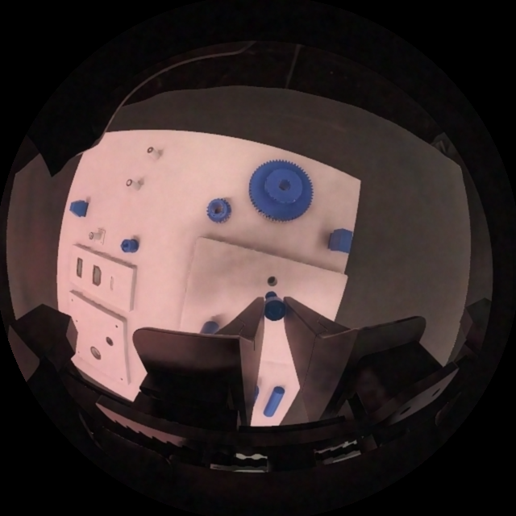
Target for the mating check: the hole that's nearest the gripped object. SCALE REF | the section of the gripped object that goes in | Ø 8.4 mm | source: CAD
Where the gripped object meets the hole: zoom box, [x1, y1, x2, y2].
[230, 240, 330, 340]
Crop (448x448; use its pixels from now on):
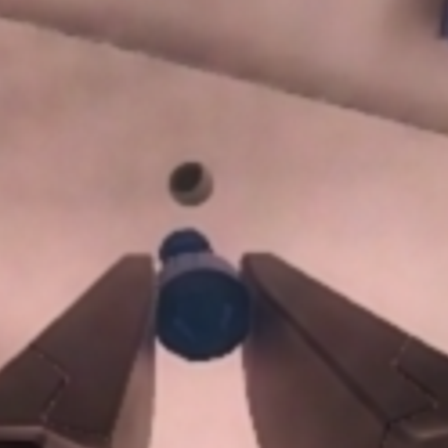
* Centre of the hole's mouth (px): (191, 184)
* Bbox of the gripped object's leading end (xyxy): [158, 227, 210, 277]
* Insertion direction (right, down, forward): [-0.07, -0.06, 1.00]

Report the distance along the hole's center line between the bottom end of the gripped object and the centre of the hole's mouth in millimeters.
Can't tell exactly when looking along the axis: roughly 26 to 43 mm. A side view would help.
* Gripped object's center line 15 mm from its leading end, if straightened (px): (200, 280)
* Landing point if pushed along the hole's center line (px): (160, 206)
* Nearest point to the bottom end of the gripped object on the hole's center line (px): (223, 224)

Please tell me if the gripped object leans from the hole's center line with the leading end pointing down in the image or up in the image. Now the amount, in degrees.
Up, 1.5 deg

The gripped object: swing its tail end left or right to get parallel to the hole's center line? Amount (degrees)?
Right, 3.3 deg

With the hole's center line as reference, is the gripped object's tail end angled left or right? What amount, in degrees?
Left, 3.3 deg

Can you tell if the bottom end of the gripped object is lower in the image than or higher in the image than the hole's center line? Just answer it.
Lower

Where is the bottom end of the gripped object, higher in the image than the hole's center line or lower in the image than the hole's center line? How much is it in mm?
Lower, 4.4 mm
